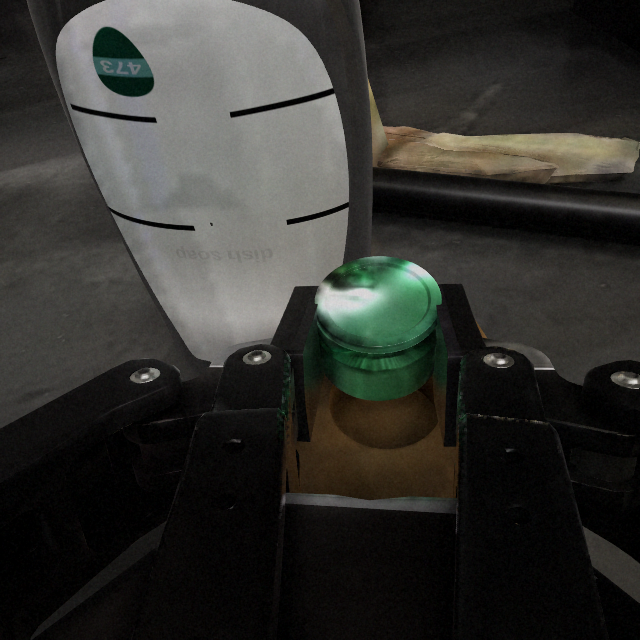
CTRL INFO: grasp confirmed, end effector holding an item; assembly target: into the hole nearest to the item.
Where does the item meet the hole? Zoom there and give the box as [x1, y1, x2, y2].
[210, 230, 500, 520]
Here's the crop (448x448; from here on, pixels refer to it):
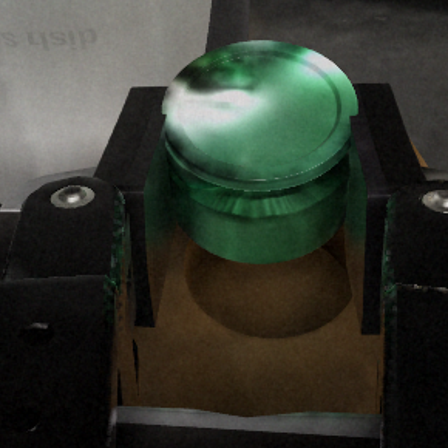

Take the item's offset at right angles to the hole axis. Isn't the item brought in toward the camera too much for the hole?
Yes

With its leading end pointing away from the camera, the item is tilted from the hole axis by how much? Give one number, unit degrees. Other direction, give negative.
3

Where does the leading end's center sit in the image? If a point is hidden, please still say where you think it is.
[259, 188]

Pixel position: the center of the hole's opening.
[270, 261]

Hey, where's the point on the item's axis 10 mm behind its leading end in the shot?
[258, 148]

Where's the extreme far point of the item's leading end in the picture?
[258, 121]

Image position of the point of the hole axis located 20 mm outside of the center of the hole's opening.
[269, 191]

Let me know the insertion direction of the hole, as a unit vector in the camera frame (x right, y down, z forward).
[0.09, 0.71, 0.70]

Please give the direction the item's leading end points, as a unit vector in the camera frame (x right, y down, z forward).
[0.10, 0.67, 0.74]

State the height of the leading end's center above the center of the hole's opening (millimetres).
23.5 mm

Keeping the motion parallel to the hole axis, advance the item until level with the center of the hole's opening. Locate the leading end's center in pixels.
[261, 271]
